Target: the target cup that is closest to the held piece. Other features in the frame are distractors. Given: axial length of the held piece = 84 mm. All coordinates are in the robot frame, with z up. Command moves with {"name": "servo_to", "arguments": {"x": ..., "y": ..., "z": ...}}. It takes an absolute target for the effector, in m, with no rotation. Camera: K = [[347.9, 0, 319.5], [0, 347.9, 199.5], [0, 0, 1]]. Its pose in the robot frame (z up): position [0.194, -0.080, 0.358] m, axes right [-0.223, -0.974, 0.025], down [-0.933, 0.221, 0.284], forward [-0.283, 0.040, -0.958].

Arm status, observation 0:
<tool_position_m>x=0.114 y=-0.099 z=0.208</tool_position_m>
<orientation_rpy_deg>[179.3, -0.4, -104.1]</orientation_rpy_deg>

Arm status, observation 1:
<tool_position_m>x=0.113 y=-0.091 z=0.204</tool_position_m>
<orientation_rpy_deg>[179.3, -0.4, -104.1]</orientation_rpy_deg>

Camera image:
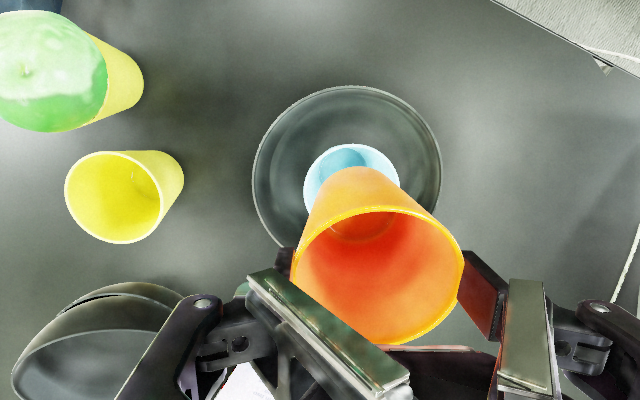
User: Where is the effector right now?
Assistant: x=0.113 y=-0.091 z=0.204
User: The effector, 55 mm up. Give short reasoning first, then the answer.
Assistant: Now at x=0.113 y=-0.091 z=0.204
Move by x=0.000 y=0.000 z=0.055
x: 0.113 + 0.000 = 0.113
y: -0.091 + 0.000 = -0.091
z: 0.204 + 0.055 = 0.259
Answer: {"name": "servo_to", "arguments": {"x": 0.113, "y": -0.091, "z": 0.259}}
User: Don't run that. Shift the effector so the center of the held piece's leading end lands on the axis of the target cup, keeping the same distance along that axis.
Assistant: {"name": "servo_to", "arguments": {"x": 0.107, "y": -0.092, "z": 0.204}}
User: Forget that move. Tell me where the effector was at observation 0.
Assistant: x=0.114 y=-0.099 z=0.208
